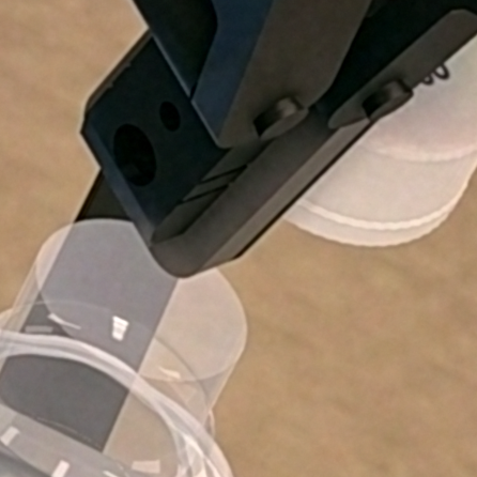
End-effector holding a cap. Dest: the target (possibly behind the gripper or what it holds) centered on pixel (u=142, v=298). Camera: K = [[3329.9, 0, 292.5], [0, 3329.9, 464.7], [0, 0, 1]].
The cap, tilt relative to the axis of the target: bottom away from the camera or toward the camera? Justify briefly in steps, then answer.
If it were straight, the cap would be seen about 55° from end-on
It's seen about 47° from end-on
Its rear end leans 55 - 47 = 8° toward the camera, so its bottom points away from the camera
So: away
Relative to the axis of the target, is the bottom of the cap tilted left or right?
left
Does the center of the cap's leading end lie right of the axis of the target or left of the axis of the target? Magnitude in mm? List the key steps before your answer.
Bottom at [332, 131], target at [142, 298]
Gap along the axis ≈ 28.2 mm
Pushed straight on, it lands at [233, 315]
Its miss has a component of 88.1 px right
Scale that way ≈ 9.03 px/mm
Offset = 88.1 / 9.03 = 9.8 mm
So: 9.8 mm right
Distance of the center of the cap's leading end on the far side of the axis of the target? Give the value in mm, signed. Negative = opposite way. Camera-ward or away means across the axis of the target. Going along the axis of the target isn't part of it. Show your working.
Bottom at [332, 131], target at [142, 298]
Gap along the axis ≈ 28.2 mm
Pushed straight on, it lands at [233, 315]
Its miss has a component of 27.9 px away from the camera
Scale that way ≈ 5.61 px/mm
Offset = 27.9 / 5.61 = 5.0 mm
So: 5.0
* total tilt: 9°
